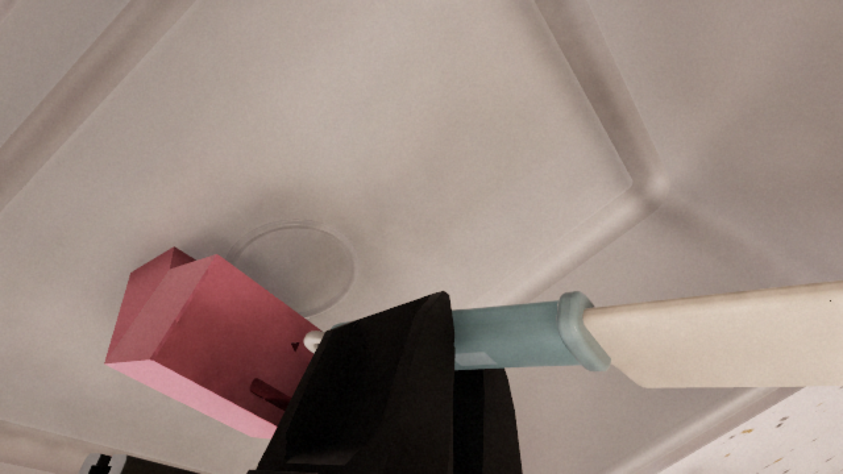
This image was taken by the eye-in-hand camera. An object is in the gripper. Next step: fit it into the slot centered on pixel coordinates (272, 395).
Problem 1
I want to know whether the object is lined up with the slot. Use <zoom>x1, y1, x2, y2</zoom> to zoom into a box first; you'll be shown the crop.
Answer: <zoom>190, 254, 410, 474</zoom>
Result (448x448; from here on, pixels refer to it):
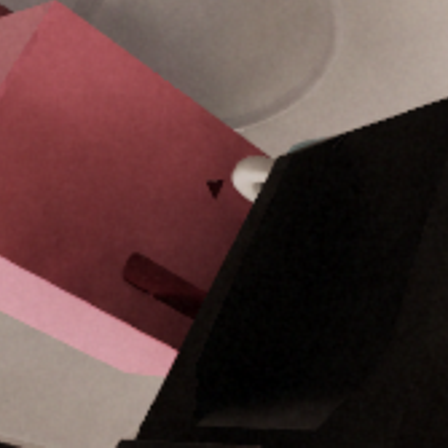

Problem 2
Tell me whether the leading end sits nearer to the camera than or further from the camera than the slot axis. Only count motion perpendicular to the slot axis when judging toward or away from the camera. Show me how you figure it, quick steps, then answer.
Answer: Leading end at [249, 190], slot at [168, 288]
Gap along the axis ≈ 4.2 mm
Pushed straight in, it lands at [228, 192]
Its miss has a component of 56.8 px further from the camera
Scale that way ≈ 6.86 px/mm
Offset = 56.8 / 6.86 = 8.3 mm
=> Further

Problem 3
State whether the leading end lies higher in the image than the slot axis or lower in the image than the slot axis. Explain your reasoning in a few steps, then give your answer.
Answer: Leading end at [249, 190], slot at [168, 288]
Gap along the axis ≈ 4.2 mm
Pushed straight in, it lands at [228, 192]
Its miss has a component of 93.0 px toward the top of the picture
Scale that way ≈ 8.53 px/mm
Offset = 93.0 / 8.53 = 10.9 mm
=> Higher

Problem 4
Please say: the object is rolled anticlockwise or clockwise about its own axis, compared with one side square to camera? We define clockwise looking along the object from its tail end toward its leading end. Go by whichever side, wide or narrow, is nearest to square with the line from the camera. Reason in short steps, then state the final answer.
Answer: Across its leading end, its midline runs from [245, 200] to [253, 181]
Square to the camera, that would run from [249, 201] to [249, 180]
So it's rolled about 31° clockwise
=> Clockwise

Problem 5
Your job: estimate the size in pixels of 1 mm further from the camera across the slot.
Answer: 7.4

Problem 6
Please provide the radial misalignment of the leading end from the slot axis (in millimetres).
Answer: 13.7
